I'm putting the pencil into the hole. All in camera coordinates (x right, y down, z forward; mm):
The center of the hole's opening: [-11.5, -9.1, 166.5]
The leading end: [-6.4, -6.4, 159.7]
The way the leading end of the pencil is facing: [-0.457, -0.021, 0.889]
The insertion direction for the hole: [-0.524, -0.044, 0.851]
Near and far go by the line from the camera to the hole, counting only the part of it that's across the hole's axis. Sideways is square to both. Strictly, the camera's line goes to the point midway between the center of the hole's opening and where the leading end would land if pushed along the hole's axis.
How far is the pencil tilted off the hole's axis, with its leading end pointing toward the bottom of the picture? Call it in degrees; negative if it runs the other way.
+1
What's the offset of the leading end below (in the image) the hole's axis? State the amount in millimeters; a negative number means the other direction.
+2
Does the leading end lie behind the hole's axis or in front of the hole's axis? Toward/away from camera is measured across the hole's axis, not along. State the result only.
behind
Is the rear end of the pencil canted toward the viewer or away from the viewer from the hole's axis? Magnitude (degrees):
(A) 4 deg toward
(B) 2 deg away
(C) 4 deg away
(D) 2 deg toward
A
